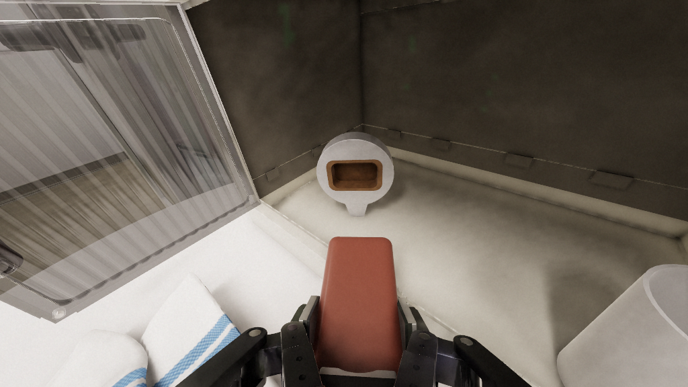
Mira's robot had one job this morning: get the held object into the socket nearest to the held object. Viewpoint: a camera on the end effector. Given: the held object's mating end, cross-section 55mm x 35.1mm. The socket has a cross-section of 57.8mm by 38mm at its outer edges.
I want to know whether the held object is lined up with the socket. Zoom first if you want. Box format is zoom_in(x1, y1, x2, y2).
zoom_in(250, 107, 530, 387)
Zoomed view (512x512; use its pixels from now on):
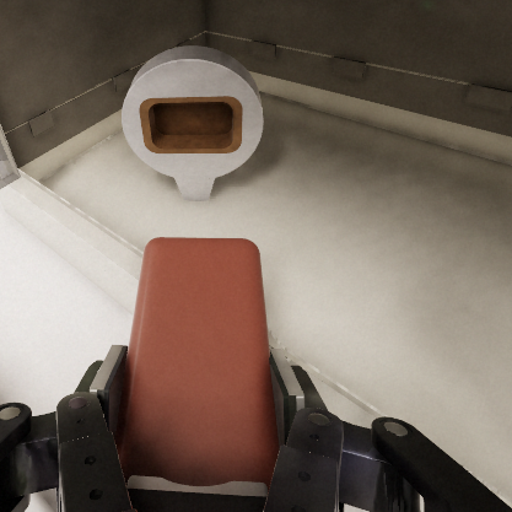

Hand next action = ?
Tilt the held object's tail end 6° nearer to the camera, pivoting on its leading end. Move the held object 13.2 mm to the left and 9.7 mm nearer to the camera. Then push it straight in.

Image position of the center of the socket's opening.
(190, 126)

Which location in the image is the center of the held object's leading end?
(201, 252)

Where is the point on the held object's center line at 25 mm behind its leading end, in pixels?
(200, 299)

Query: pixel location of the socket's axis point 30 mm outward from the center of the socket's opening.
(187, 152)

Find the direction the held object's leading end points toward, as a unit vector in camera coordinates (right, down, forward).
[0.08, -0.68, 0.73]

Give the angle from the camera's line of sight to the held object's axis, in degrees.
56

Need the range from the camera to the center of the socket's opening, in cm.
26.8 cm

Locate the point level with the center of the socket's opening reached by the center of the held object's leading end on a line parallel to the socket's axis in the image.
(208, 140)
